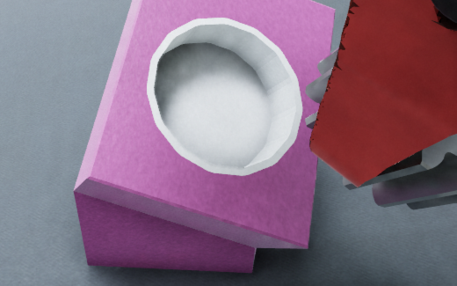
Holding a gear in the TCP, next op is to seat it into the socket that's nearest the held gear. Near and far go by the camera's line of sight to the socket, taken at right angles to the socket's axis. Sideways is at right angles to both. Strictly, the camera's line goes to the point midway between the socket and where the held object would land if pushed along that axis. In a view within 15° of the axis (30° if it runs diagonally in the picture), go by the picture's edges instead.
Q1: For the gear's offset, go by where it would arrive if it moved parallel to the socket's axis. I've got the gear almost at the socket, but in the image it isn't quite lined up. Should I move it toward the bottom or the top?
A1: top
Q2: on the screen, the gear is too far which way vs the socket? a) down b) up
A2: a
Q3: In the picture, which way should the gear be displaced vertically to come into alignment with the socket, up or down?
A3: Up
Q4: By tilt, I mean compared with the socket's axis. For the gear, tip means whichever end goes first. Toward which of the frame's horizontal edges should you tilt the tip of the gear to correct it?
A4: Toward the top edge
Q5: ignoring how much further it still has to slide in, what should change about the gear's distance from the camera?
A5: make it closer
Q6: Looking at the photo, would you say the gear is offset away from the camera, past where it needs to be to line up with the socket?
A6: Yes
